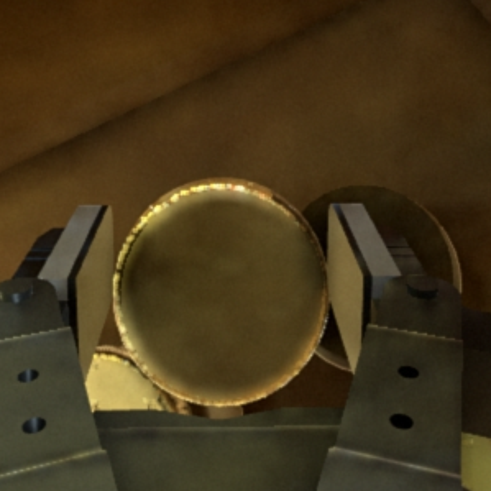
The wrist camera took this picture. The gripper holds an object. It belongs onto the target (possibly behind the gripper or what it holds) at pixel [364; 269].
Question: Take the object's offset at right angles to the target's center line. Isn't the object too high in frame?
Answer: No
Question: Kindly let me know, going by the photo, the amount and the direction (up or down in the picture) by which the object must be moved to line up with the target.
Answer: Up, 4 mm
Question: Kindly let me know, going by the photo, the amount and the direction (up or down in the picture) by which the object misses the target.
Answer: Down, 4 mm
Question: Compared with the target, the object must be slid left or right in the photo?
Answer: Right
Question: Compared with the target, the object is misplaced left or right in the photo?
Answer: Left
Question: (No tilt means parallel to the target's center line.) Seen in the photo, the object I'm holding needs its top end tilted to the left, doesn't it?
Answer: Yes
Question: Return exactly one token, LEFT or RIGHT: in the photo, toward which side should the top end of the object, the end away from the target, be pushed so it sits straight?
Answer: LEFT
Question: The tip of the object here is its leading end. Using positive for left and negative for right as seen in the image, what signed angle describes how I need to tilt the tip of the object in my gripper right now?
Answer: -12°
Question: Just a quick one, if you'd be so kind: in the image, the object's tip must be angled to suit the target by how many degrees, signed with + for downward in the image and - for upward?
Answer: +12°
